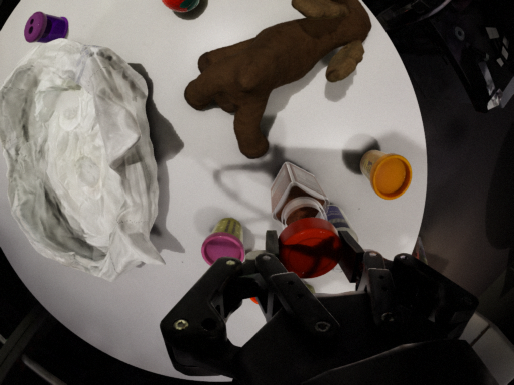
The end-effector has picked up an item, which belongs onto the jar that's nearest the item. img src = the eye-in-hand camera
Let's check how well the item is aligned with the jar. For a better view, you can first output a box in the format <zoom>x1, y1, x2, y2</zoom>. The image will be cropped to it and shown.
<zoom>220, 160, 350, 290</zoom>
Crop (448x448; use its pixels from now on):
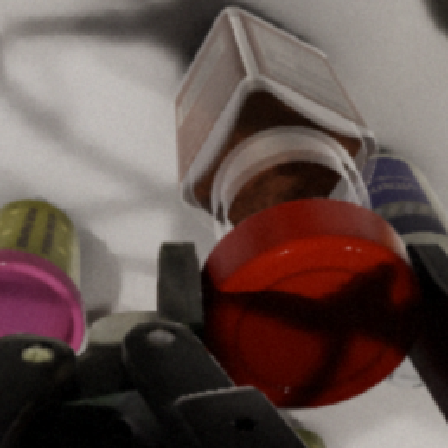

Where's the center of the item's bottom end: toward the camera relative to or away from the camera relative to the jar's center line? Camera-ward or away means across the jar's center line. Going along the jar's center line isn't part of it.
Toward

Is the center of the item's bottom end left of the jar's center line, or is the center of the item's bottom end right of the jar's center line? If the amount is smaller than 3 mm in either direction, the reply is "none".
none

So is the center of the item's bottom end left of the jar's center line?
Yes

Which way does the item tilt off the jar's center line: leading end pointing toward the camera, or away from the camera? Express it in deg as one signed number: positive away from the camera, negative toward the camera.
-4
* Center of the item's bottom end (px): (304, 289)
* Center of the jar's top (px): (294, 223)
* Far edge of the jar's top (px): (311, 287)
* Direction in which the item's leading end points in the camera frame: [0.02, -0.44, 0.90]
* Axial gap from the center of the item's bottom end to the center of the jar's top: 31.9 mm
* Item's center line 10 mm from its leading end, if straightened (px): (311, 317)
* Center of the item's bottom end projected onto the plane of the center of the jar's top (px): (284, 214)
